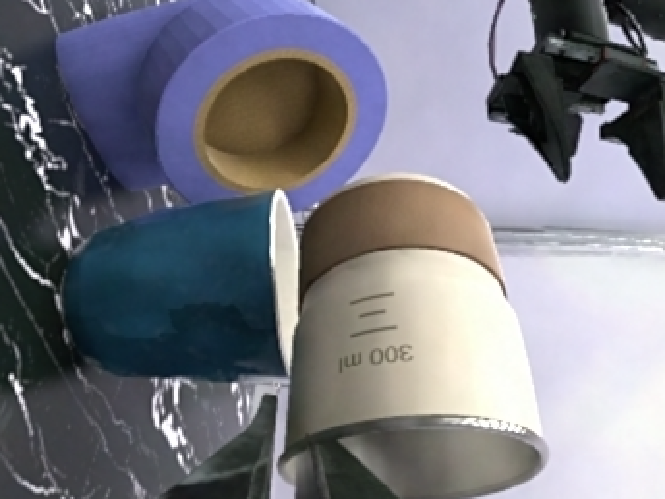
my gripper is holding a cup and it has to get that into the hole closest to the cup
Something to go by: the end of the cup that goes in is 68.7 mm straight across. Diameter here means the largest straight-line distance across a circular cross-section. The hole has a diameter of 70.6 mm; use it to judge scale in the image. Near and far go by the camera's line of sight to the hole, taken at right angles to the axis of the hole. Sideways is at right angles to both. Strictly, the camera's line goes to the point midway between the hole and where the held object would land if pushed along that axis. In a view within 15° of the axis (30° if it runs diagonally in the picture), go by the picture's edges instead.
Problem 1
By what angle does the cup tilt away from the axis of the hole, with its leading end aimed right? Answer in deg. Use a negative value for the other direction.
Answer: 21.9

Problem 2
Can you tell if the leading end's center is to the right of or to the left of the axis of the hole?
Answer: right
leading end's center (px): (393, 236)
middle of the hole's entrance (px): (278, 126)
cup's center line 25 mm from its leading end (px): (401, 293)
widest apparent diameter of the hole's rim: 151 px
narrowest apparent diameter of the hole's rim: 122 px
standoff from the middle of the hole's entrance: 89 mm
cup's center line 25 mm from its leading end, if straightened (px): (429, 285)
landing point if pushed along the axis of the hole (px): (298, 117)
